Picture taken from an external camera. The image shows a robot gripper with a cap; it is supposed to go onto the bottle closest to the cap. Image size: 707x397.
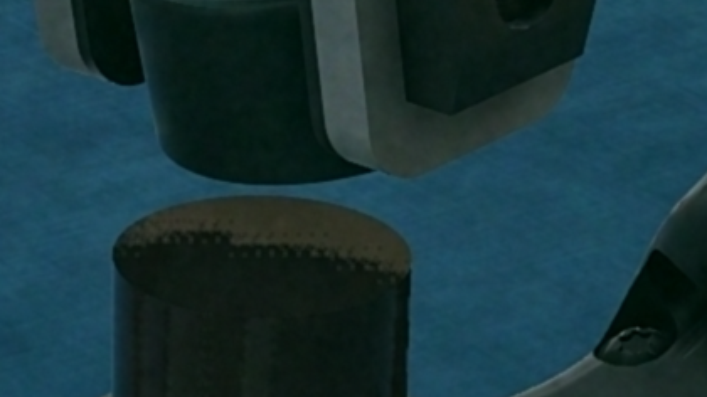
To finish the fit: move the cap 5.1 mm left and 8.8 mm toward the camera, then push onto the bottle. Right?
No. Swing the cap's back end 10° right and 2° away from the camera, pivoting on its bottom. Then make that move, and push it straight on.
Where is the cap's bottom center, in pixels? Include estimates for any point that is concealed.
(327, 107)
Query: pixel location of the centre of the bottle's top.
(261, 253)
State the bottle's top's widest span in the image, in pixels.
299 px
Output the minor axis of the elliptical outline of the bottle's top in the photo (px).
125 px
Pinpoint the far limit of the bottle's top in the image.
(263, 192)
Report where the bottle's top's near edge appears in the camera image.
(259, 318)
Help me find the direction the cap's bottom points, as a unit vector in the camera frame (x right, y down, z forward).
[0.19, 0.88, 0.44]
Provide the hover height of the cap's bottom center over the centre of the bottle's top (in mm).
9.1 mm
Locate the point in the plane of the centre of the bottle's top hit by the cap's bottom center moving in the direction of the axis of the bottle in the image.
(325, 209)
